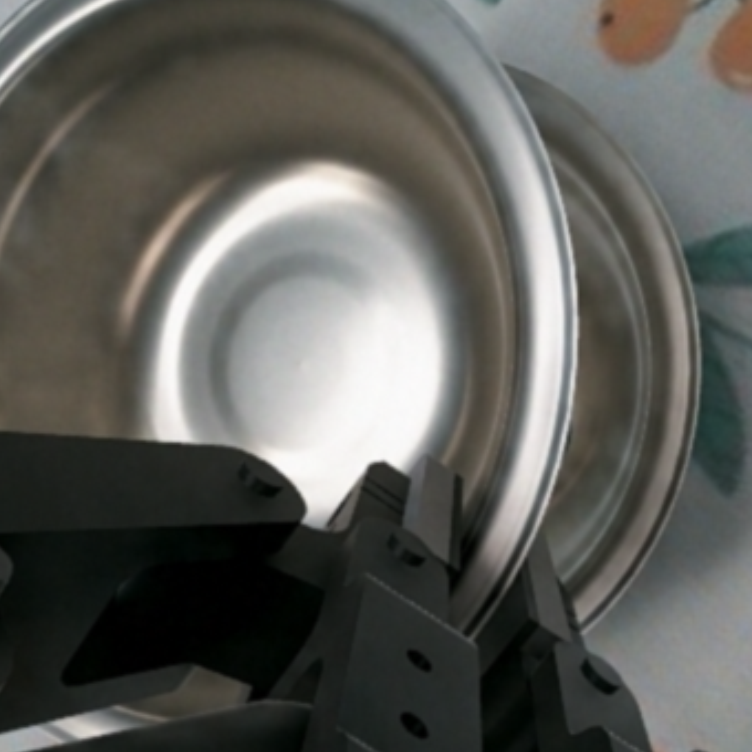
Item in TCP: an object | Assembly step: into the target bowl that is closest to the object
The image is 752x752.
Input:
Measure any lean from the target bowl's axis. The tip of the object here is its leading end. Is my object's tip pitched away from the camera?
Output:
Yes.

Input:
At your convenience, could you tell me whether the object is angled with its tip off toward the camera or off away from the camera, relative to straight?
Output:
Away

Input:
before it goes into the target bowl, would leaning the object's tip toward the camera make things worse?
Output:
no

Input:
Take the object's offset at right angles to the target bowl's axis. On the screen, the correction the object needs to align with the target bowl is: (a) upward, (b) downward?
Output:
(b) downward

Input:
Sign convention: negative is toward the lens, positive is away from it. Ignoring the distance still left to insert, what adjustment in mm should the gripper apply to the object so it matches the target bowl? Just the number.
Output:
-6.3

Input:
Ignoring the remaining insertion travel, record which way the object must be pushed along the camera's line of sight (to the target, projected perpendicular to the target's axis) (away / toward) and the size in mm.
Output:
Toward, 6.3 mm

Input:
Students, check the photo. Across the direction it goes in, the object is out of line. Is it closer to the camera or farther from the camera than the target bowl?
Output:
Farther
